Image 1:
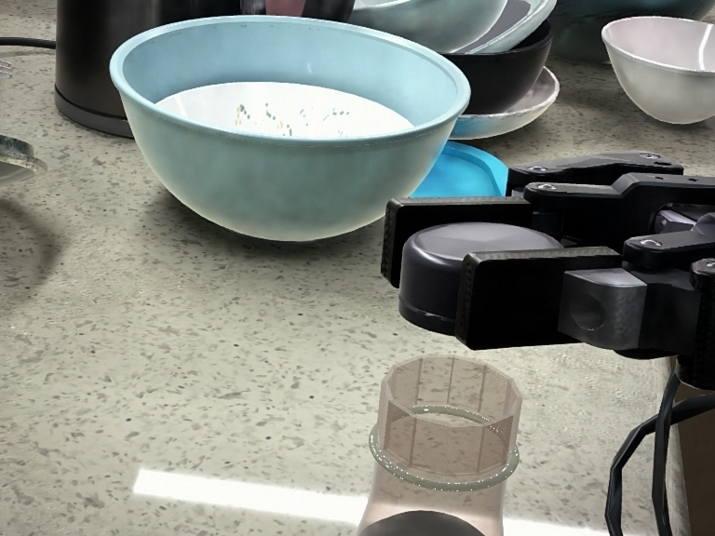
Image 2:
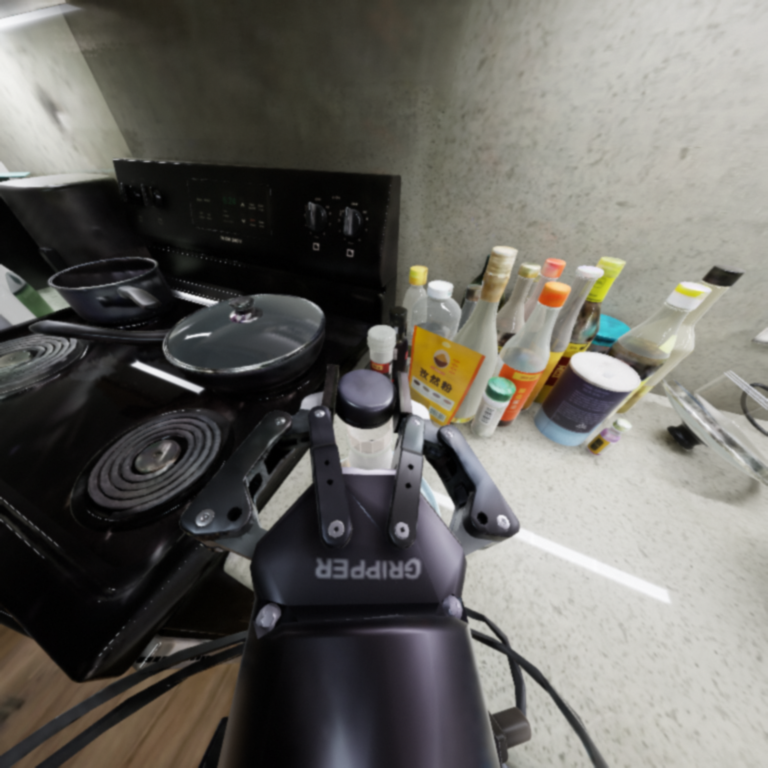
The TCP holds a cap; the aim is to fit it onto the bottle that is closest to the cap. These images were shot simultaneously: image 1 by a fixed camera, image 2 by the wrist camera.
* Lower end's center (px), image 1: (481, 311)
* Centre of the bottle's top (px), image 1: (451, 389)
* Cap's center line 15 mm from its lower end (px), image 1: (484, 252)
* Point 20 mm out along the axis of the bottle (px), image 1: (461, 319)
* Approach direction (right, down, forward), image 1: [-0.09, 0.89, 0.44]
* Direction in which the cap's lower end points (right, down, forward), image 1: [-0.02, 0.95, 0.31]
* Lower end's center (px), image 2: (364, 405)
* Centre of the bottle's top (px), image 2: (369, 423)
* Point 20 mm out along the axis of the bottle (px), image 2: (369, 405)
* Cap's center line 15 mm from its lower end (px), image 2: (367, 390)
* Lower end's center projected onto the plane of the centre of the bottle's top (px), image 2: (365, 426)
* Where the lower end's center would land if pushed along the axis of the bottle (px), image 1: (470, 394)
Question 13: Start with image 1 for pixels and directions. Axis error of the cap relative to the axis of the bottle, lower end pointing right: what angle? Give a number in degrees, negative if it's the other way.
5
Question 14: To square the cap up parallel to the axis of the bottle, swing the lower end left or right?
Left
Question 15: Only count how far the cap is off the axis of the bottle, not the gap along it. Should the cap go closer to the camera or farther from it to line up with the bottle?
Farther
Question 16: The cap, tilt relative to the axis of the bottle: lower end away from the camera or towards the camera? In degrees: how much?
Towards, 8°
